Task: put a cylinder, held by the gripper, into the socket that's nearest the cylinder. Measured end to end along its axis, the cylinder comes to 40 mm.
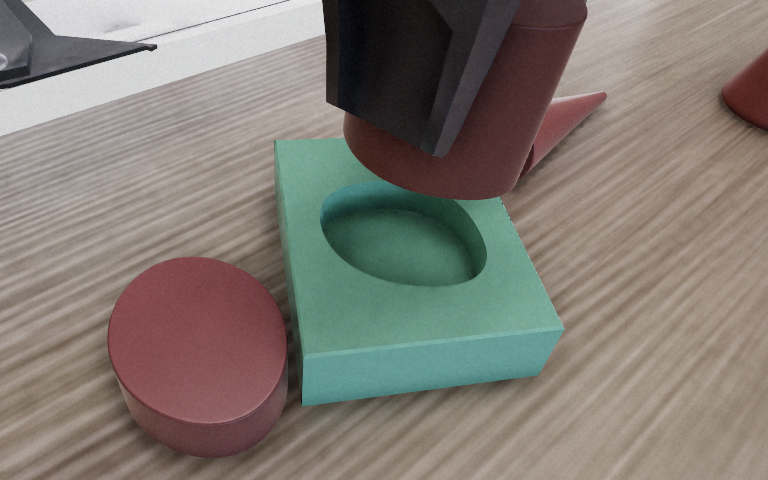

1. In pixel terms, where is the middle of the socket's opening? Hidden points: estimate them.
(402, 229)

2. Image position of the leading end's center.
(427, 149)

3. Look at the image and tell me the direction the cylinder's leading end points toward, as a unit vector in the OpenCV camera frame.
[-0.17, 0.65, 0.74]

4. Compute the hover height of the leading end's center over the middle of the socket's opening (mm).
20.6 mm

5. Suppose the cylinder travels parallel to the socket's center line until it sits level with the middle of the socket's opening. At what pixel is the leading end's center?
(414, 215)

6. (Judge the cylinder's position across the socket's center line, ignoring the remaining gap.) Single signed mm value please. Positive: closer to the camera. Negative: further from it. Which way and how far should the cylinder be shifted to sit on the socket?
6.0

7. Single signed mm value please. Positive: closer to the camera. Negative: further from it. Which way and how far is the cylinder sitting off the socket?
-6.0

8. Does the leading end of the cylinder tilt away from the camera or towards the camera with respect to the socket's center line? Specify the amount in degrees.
Away, 1.7°

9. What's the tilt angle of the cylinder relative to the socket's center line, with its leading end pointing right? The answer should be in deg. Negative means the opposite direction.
-3.2

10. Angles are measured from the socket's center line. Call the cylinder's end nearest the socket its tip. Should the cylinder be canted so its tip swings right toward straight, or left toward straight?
Right
